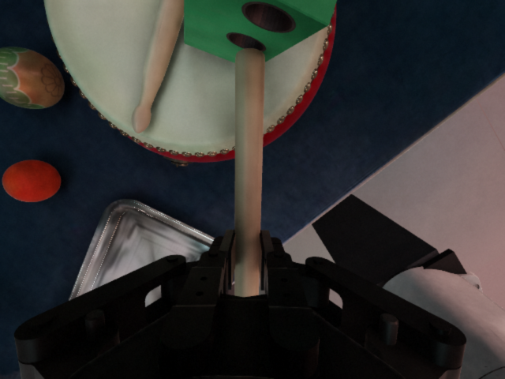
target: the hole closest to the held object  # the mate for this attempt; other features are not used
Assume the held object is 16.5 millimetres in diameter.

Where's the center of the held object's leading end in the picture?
(250, 51)
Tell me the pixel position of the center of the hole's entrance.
(246, 42)
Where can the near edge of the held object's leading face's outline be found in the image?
(251, 46)
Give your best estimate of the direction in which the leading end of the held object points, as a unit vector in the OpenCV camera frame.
[0.02, -0.98, -0.21]
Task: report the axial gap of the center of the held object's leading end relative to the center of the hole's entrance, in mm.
2.4
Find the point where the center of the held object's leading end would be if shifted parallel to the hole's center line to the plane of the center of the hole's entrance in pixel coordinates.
(251, 46)
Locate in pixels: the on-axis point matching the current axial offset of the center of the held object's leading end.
(245, 47)
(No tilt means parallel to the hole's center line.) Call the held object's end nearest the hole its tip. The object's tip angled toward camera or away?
away
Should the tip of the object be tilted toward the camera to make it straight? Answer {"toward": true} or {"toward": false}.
{"toward": true}
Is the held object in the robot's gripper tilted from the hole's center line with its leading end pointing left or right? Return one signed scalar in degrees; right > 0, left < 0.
-15
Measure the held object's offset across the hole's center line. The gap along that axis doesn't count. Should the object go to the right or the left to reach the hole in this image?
The left
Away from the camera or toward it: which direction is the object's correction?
Toward the camera.
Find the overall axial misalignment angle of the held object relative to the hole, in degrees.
15
